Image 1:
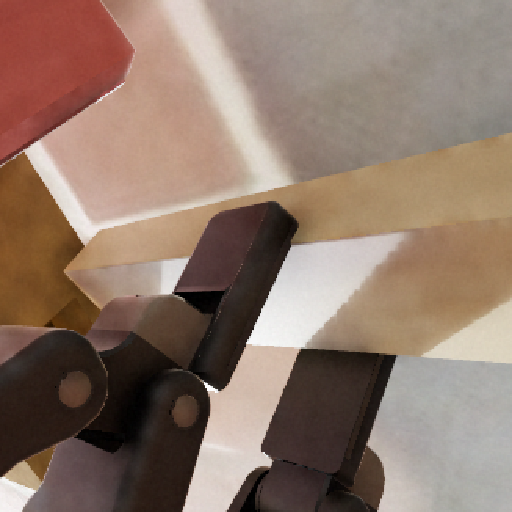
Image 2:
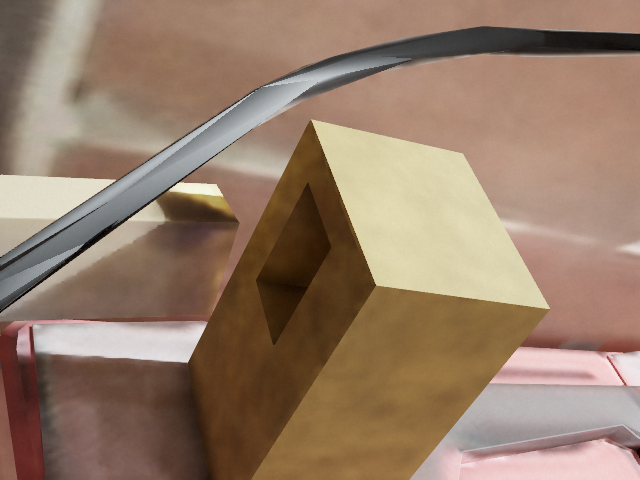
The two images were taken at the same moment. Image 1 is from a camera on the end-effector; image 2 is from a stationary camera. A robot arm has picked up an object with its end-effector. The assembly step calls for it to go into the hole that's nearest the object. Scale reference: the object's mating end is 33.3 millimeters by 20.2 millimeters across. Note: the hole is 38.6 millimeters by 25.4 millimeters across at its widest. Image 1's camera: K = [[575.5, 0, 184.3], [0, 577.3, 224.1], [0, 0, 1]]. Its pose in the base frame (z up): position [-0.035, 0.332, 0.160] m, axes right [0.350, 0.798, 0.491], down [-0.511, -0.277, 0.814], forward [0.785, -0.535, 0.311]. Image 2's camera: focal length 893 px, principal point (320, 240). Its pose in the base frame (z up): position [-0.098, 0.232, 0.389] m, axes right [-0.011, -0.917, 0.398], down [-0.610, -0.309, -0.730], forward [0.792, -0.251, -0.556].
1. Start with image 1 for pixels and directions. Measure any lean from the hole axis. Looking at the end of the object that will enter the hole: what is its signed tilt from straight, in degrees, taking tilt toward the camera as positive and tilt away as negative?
-7.4°
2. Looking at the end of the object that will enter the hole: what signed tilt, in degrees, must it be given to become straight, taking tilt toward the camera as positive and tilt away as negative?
7.4°
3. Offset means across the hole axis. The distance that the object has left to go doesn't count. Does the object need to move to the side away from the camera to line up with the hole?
No
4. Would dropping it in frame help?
Yes
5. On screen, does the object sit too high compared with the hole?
Yes
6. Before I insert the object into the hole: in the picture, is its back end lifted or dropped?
Dropped
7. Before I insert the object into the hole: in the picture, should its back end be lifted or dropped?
Lifted
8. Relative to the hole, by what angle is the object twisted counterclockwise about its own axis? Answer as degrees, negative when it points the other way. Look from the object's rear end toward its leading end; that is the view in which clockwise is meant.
9.5
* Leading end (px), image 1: (111, 282)
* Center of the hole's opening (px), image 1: (79, 361)
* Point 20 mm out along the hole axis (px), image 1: (112, 363)
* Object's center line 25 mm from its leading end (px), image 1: (148, 280)
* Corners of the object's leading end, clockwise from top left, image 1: (98, 230), (156, 293), (124, 335), (62, 271)
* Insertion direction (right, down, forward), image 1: [-0.68, 0.13, 0.72]
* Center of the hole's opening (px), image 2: (290, 265)
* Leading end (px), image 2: (214, 250)
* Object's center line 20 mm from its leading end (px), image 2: (148, 249)
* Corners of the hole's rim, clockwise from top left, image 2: (308, 181), (331, 247), (273, 347), (255, 280)
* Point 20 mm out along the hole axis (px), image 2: (221, 255)
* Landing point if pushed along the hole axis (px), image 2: (251, 255)
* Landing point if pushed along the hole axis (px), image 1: (93, 284)
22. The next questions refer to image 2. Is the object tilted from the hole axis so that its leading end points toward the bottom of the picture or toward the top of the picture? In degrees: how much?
7.0° up
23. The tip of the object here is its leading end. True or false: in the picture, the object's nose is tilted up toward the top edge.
True
